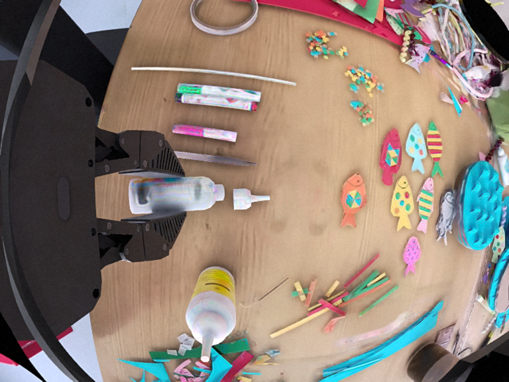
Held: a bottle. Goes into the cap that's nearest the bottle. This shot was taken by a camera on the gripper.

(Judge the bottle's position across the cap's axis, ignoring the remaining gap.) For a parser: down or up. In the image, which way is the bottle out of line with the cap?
up

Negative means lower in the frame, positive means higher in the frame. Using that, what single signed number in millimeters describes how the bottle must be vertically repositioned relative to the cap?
-7.2 mm

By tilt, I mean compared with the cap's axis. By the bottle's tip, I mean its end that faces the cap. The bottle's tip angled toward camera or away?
away

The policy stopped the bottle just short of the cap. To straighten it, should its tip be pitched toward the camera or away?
Its tip should be pitched toward the camera.
